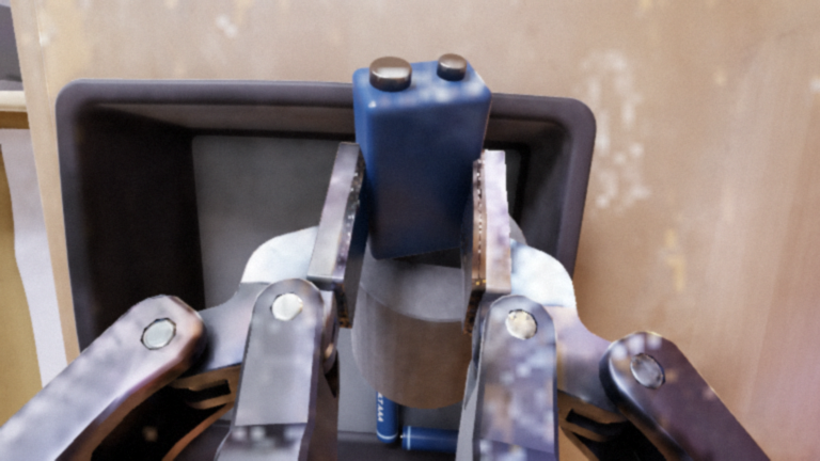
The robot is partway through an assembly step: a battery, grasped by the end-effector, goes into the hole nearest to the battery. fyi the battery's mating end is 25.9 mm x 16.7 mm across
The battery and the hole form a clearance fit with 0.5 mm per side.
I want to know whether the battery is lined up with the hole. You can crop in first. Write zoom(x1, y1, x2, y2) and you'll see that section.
zoom(220, 0, 600, 380)
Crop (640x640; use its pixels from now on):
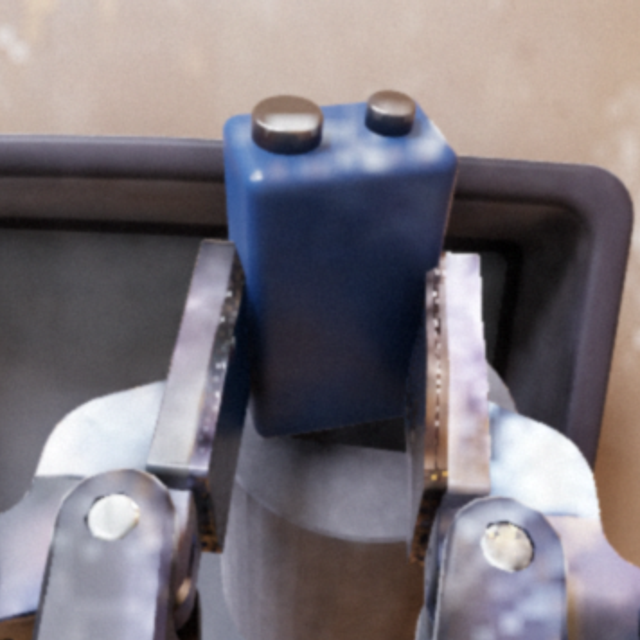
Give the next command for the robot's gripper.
Turn the battery 20 degrees clockwise, as seen from its back end. Shift the battery 7.7 mm right and 2.8 mm to the far side. Then push it straight in.
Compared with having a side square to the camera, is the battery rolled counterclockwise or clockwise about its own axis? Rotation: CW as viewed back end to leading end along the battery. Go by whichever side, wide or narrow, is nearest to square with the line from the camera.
Counterclockwise
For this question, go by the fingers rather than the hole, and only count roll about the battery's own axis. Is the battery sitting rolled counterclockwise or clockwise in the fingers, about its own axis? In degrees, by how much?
18 degrees counterclockwise
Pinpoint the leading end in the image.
[320, 395]
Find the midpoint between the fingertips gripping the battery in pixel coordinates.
[336, 292]
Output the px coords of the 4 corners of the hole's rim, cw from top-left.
[294, 363], [445, 379], [446, 457], [281, 438]
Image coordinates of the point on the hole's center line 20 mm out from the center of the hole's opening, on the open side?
[380, 317]
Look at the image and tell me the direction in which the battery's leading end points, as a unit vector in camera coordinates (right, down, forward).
[-0.04, 0.69, 0.73]
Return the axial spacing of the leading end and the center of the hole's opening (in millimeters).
4.5
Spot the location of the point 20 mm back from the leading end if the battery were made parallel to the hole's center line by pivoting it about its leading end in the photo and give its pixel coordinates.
[328, 300]
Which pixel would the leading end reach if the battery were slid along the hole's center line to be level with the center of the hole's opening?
[319, 414]
